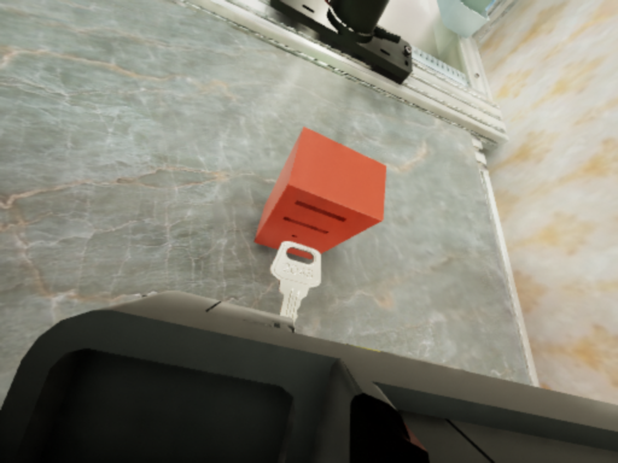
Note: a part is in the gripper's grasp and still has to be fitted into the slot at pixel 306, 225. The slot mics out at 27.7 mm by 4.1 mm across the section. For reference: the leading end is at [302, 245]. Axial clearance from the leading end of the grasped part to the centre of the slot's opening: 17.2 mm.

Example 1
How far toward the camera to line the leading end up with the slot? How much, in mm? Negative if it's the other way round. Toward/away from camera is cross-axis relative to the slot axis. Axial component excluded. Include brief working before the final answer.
Leading end at [302, 245], slot at [306, 225]
Gap along the axis ≈ 17.2 mm
Pushed straight in, it lands at [308, 215]
Its miss has a component of 10.7 px toward the camera
Scale that way ≈ 0.8 px/mm
Offset = 10.7 / 0.8 = 13.4 mm
=> -13.4

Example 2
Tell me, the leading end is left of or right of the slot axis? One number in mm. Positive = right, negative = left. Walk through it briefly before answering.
Leading end at [302, 245], slot at [306, 225]
Gap along the axis ≈ 17.2 mm
Pushed straight in, it lands at [308, 215]
Its miss has a component of 0.3 px right
Scale that way ≈ 1.81 px/mm
Offset = 0.3 / 1.81 = 0.2 mm
=> 0.2

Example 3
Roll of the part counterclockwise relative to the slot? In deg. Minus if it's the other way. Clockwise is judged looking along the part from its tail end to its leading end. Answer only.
-1

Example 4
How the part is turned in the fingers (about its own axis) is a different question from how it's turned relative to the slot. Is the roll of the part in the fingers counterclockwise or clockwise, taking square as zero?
clockwise

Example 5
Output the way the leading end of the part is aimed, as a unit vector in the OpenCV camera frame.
[0.18, -0.90, 0.40]

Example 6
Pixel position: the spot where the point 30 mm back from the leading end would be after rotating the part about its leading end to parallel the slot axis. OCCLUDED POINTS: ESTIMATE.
[289, 308]

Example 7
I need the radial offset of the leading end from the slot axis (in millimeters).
13.4 mm
